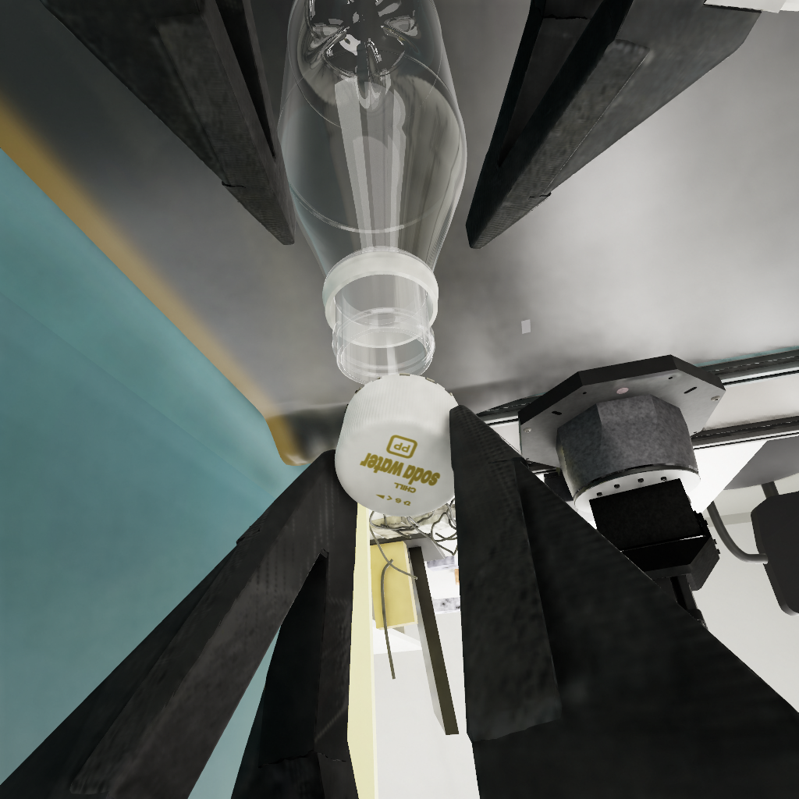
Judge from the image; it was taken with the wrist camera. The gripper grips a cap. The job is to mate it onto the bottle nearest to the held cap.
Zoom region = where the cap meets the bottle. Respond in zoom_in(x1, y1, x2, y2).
zoom_in(220, 260, 520, 560)
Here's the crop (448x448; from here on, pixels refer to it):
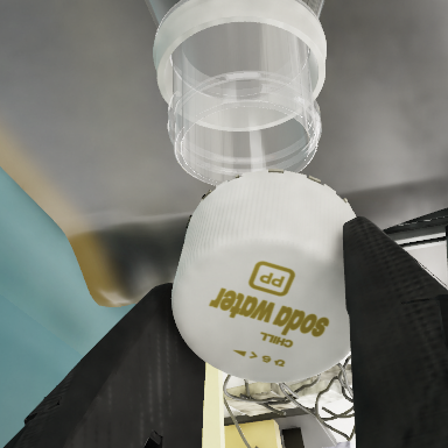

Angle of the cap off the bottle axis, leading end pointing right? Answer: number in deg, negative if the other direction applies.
7
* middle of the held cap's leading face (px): x=275, y=245

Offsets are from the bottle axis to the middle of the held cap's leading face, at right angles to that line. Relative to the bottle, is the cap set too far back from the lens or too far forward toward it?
Too far back from the lens, 9.8 mm.
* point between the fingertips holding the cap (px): x=259, y=258
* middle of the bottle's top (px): x=246, y=149
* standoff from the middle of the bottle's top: 13.6 mm
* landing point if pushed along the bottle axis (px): x=269, y=179

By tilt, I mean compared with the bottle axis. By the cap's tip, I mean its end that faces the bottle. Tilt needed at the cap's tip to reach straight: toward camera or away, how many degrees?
Toward, 25°
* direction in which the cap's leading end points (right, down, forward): [0.07, -0.54, 0.84]
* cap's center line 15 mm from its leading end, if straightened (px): x=281, y=327
